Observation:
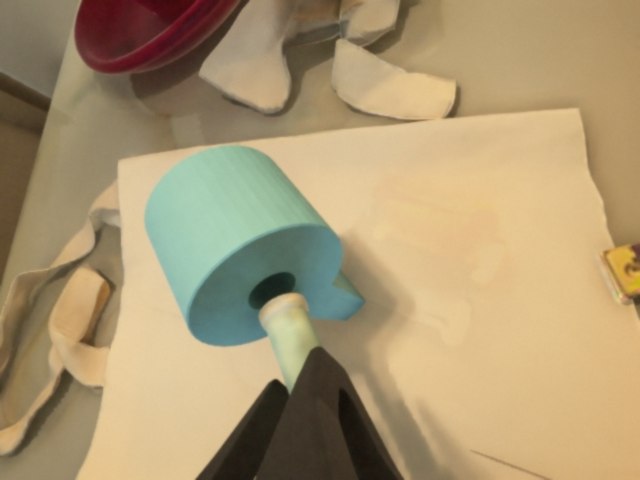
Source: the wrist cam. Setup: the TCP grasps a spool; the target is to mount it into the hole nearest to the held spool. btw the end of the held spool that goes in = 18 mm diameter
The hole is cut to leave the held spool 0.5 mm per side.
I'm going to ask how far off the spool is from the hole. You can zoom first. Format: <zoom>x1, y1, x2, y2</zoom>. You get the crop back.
<zoom>200, 230, 340, 370</zoom>
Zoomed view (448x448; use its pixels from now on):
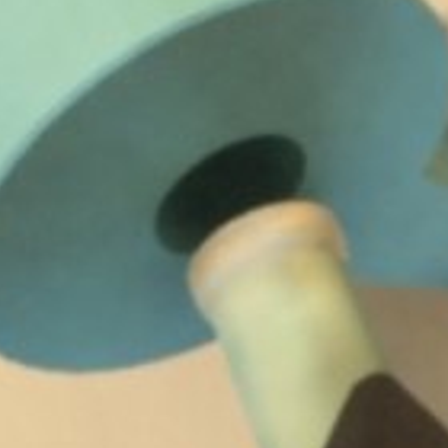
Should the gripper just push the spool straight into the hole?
No. Tilt the spool's tail end 9.3° to the right and 2.2° toward the viewer, pivoting on its leading end. Shift the spool 0.0061 m toward the viewer. Then guide it straight in.
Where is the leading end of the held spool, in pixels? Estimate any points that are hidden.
(259, 243)
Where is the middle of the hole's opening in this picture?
(232, 196)
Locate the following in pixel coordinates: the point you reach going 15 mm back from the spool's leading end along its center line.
(306, 359)
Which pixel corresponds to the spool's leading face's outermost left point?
(186, 277)
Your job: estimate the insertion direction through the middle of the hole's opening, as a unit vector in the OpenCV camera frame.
[-0.52, -0.65, 0.55]
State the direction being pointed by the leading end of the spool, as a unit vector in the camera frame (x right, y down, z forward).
[-0.39, -0.75, 0.54]
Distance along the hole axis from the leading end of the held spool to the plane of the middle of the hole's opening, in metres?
0.0036 m
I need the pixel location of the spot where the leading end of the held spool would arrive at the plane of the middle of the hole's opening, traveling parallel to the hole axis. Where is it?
(245, 220)
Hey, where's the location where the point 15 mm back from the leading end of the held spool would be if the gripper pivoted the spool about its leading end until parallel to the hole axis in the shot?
(325, 346)
